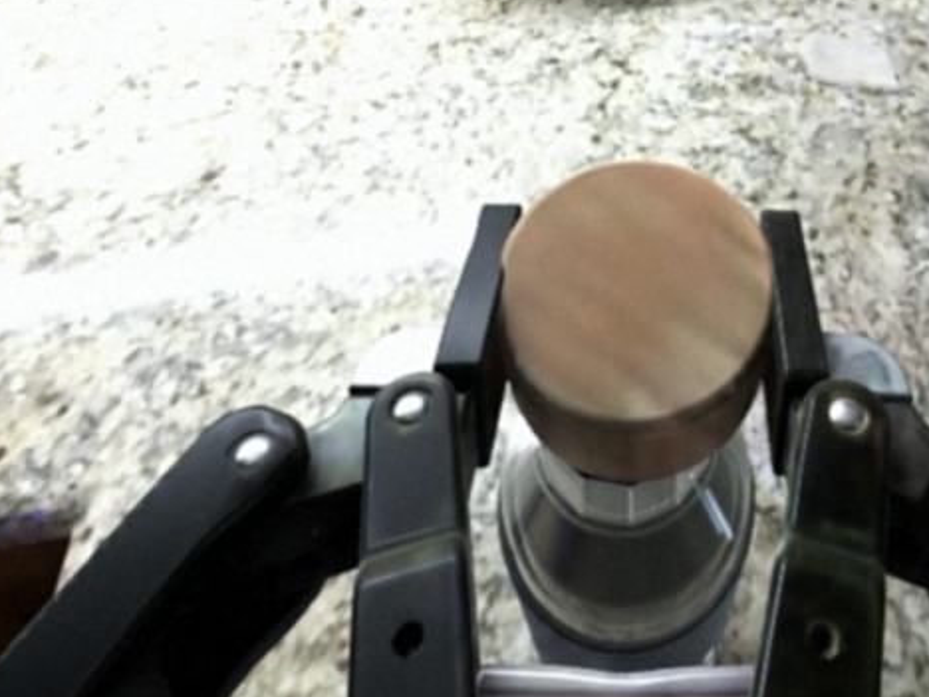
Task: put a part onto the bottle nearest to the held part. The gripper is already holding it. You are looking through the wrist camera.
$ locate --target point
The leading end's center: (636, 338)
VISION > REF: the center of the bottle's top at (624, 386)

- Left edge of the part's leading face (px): (507, 342)
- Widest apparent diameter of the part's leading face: 262 px
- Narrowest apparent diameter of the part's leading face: 255 px
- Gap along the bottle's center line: 33.9 mm
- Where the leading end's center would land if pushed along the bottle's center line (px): (636, 413)
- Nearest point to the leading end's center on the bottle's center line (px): (623, 309)

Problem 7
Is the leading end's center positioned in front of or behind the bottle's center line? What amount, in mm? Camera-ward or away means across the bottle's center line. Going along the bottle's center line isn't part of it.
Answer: 5.6 mm in front

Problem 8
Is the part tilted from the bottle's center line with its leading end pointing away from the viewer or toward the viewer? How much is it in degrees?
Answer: 1° away
